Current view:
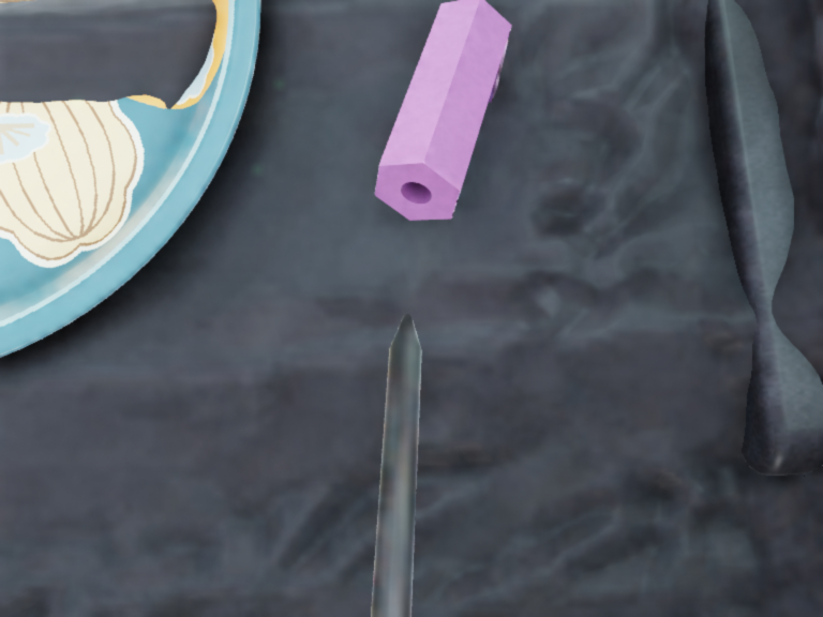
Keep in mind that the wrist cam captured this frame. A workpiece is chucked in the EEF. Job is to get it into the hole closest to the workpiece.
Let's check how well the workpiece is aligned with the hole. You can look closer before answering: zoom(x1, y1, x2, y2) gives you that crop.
zoom(250, 130, 690, 570)
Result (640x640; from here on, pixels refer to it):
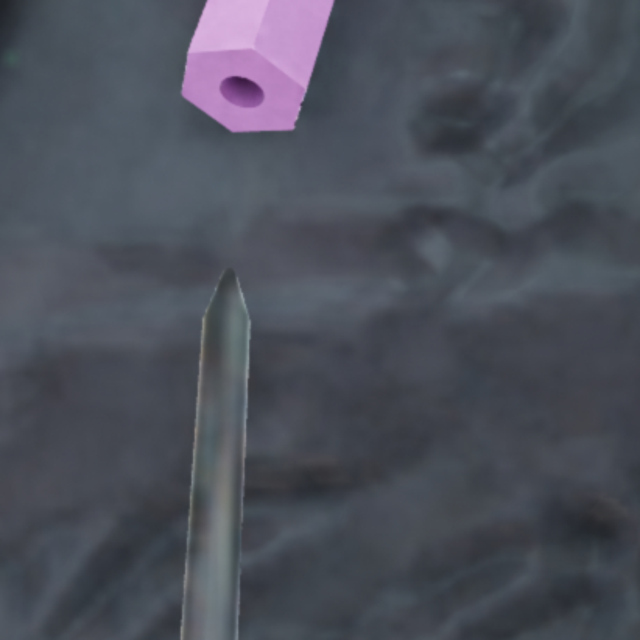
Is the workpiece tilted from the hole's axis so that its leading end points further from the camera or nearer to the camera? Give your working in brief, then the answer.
If it were straight, the workpiece would be seen about 61° from end-on
It's seen about 53° from end-on
Its rear end leans 61 - 53 = 8° nearer to the camera, so its leading end points further from the camera
Final answer: further
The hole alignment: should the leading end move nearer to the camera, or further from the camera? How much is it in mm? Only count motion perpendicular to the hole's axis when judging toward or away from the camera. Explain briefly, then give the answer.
Leading end at (229, 271), hole at (241, 92)
Gap along the axis ≈ 28.9 mm
Pushed straight in, it lands at (288, 86)
Its miss has a component of 20.7 px nearer to the camera
Scale that way ≈ 4.79 px/mm
Offset = 20.7 / 4.79 = 4.3 mm
Final answer: further, 4.3 mm
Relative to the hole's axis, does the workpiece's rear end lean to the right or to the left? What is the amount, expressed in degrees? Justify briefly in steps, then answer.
Leading end at (229, 271)
30 mm back along its center line: (216, 509)
If it were straight, that would be at (152, 511)
The difference has a component of 57.9 px to the right
At about 9.75 px/mm, that's 57.9 / 9.75 = 5.9 mm
Its rear end leans asin(5.9 / 30) = 11° that way, so its leading end points to the left
Final answer: right, 11°
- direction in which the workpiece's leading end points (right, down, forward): [0.04, -0.80, 0.61]
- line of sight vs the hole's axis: 52°
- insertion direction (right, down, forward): [0.26, -0.83, 0.50]
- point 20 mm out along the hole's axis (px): (200, 213)
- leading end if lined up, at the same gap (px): (179, 273)
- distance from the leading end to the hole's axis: 7.0 mm
